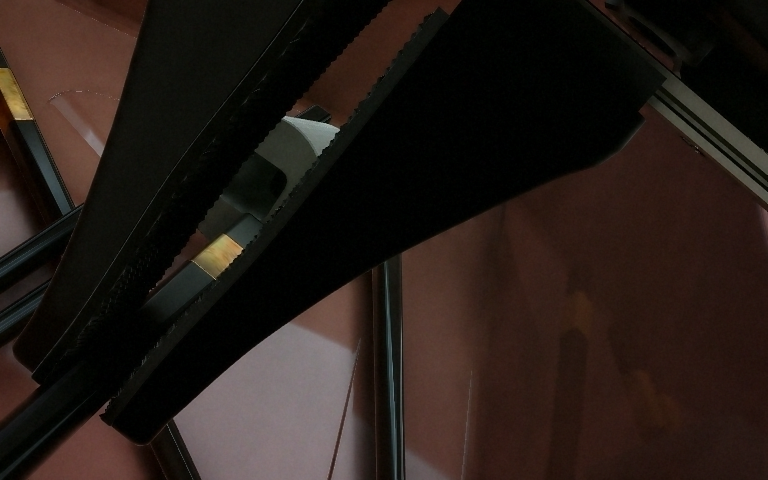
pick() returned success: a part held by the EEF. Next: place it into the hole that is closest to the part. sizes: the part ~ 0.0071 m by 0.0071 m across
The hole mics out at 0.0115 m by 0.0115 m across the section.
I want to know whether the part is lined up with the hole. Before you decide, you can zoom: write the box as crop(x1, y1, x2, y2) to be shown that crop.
crop(140, 110, 450, 420)
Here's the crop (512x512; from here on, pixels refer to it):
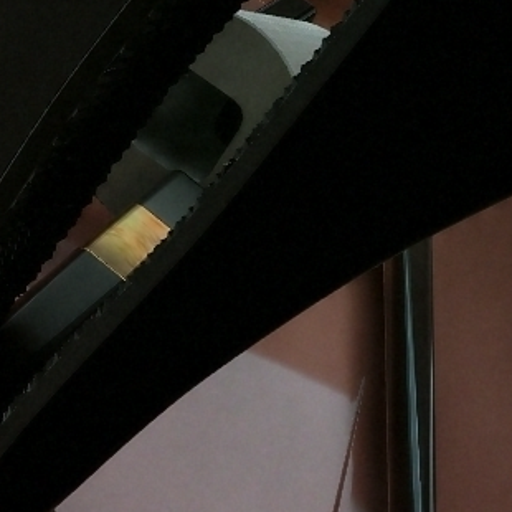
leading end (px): (181, 203)
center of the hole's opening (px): (185, 124)
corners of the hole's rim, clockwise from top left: (172, 56), (250, 111), (198, 191), (121, 136)
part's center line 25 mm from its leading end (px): (121, 258)
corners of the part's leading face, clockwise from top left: (176, 162), (222, 200), (187, 244), (141, 206)
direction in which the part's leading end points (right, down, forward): [0.14, -0.24, 0.96]
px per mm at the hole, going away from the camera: 8.2
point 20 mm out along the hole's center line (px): (131, 126)
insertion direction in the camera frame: [0.18, -0.06, 0.98]
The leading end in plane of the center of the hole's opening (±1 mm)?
yes
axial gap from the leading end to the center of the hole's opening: 0.7 mm
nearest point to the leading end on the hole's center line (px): (183, 124)
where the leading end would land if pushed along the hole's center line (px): (183, 203)
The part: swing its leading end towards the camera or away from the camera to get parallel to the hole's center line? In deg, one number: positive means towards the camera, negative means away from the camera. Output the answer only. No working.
1
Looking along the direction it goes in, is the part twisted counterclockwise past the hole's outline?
No.
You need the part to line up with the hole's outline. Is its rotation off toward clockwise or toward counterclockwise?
It's off toward clockwise.
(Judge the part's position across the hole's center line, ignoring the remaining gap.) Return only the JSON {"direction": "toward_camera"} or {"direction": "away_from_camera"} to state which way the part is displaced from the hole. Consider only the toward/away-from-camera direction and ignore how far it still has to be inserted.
{"direction": "away_from_camera"}
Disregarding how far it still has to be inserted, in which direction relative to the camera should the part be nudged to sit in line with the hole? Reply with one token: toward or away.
toward
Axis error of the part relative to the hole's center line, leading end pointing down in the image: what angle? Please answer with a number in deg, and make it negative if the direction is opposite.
-10
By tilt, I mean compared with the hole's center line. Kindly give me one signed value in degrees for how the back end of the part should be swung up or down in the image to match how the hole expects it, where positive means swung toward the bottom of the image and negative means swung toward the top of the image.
-10°
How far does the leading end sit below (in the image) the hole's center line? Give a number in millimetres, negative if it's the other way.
9.3
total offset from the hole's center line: 9.4 mm
